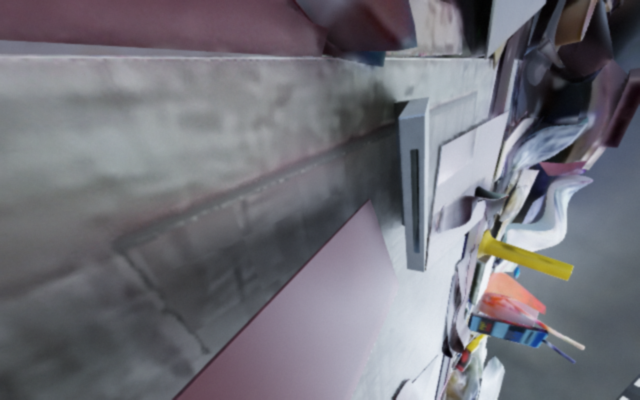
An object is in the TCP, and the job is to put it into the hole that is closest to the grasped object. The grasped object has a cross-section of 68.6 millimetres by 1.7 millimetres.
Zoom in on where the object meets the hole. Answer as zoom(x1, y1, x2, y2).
zoom(140, 50, 490, 400)
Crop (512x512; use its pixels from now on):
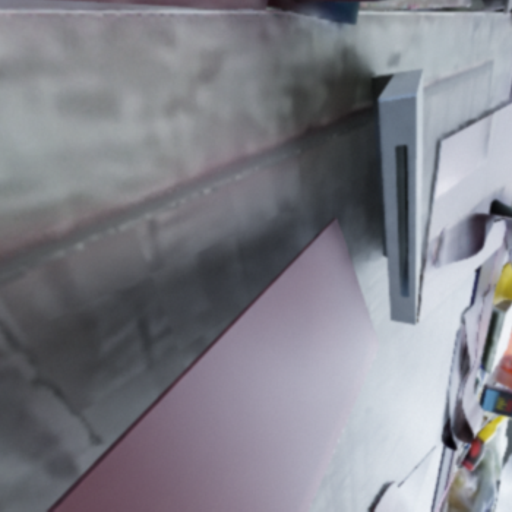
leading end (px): (358, 285)
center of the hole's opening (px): (403, 232)
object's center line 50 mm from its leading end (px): (303, 374)
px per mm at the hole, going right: 2.8
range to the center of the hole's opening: 12.7 cm
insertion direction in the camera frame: [0.44, -0.53, 0.72]
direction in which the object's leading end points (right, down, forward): [0.59, -0.43, 0.68]
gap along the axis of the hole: 6.8 mm
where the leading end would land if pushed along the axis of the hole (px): (361, 275)
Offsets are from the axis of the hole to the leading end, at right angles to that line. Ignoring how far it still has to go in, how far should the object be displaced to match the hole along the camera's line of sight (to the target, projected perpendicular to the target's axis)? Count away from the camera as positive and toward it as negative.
-28.6 mm
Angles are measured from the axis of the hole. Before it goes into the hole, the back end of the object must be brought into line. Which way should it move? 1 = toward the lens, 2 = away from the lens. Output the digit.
2
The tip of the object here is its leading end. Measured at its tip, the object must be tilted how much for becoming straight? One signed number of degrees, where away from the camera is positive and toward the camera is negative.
-4°
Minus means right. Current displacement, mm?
11.9 mm
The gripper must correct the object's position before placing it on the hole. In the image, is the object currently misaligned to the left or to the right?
To the left
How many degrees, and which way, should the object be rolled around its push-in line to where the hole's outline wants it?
13° clockwise.
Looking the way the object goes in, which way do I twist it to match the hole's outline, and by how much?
Clockwise, 13°
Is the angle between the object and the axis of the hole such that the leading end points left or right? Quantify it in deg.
right, 10°
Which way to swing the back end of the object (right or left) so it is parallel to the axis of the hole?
right
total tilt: 10°
